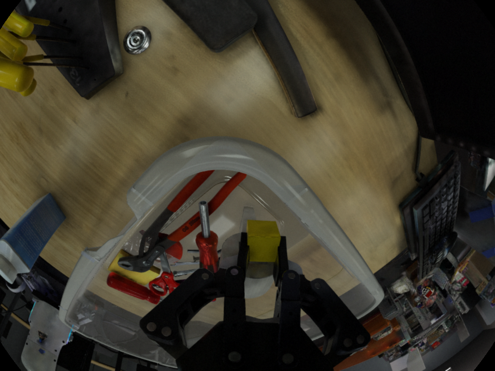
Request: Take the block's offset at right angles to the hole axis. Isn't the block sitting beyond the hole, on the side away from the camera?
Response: No

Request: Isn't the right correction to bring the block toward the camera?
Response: No

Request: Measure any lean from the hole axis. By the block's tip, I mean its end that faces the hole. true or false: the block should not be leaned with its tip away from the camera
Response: false

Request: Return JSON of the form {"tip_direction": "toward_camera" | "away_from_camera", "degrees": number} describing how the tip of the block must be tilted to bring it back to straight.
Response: {"tip_direction": "away_from_camera", "degrees": 8}

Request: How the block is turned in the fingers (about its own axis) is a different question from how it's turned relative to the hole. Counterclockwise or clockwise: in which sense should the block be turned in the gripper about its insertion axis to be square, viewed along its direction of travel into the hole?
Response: Clockwise

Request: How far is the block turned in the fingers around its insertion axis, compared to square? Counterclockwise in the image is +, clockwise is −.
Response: 5°

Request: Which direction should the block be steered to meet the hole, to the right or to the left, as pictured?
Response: It should be steered to the left.

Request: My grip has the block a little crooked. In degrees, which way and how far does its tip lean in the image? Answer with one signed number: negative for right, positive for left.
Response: -8°
